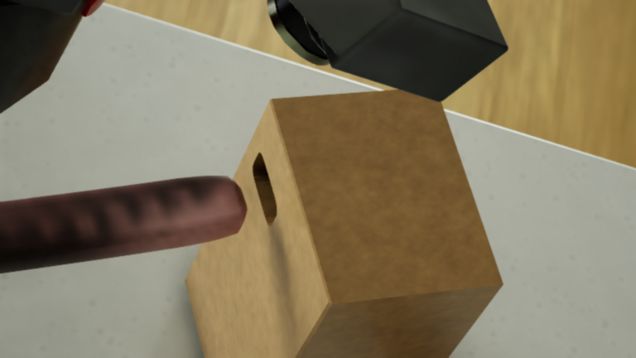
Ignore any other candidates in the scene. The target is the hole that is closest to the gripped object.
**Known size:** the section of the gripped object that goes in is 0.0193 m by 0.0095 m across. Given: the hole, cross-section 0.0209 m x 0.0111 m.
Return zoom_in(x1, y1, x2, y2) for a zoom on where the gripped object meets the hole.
zoom_in(40, 18, 380, 358)
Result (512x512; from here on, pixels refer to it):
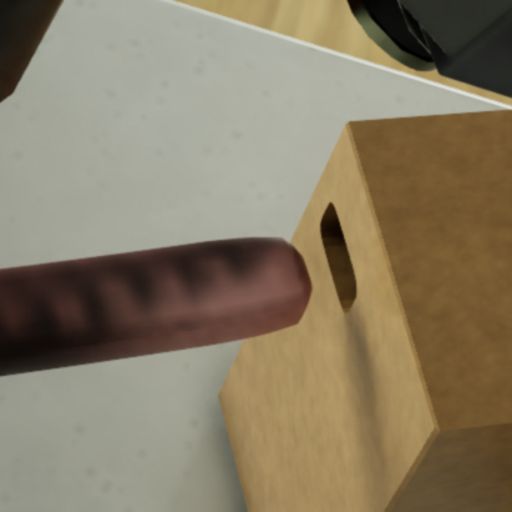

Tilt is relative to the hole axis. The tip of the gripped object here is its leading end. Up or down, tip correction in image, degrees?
Down 4.4°

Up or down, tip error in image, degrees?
Up 4.4°

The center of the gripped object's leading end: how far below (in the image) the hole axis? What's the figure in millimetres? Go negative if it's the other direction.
+2.9

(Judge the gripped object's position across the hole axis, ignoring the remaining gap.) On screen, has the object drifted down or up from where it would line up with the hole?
Down

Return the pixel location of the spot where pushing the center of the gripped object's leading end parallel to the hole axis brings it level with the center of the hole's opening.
[345, 272]

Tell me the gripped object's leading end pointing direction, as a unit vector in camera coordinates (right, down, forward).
[0.91, -0.16, 0.38]

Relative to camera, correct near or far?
Far

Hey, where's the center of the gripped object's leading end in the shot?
[304, 276]

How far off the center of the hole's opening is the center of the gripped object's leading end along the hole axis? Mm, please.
8.2 mm

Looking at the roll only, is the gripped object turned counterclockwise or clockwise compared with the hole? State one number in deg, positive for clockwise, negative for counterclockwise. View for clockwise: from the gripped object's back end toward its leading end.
+0.1

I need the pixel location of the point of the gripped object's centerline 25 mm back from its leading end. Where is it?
[177, 299]

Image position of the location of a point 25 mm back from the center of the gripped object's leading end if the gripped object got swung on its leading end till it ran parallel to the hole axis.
[176, 288]

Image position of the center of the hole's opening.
[338, 258]

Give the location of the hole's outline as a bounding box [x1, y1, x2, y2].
[320, 202, 356, 314]
